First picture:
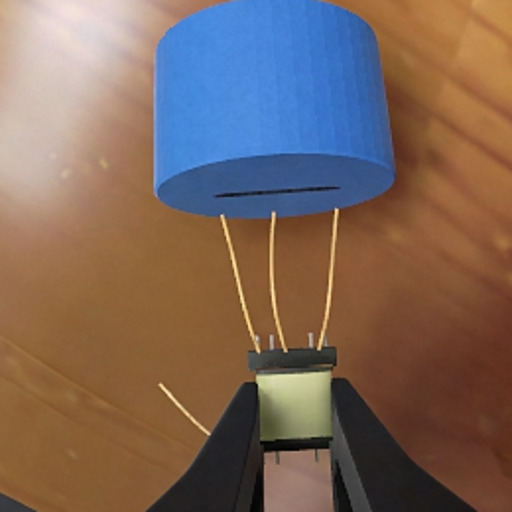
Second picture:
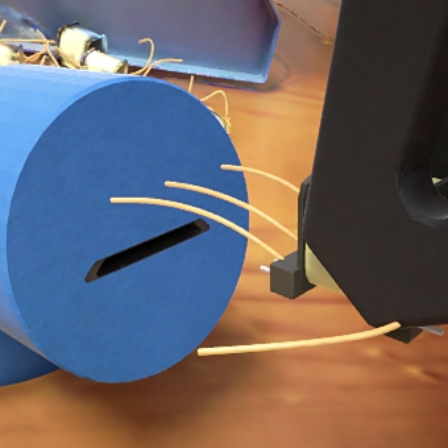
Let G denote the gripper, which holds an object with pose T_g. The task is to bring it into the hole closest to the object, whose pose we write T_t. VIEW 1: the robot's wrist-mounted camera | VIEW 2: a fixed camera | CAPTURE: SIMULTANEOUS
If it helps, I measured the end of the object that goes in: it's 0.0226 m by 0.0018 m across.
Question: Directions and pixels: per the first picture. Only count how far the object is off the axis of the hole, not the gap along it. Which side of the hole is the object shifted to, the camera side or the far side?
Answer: The camera side, 12 mm.
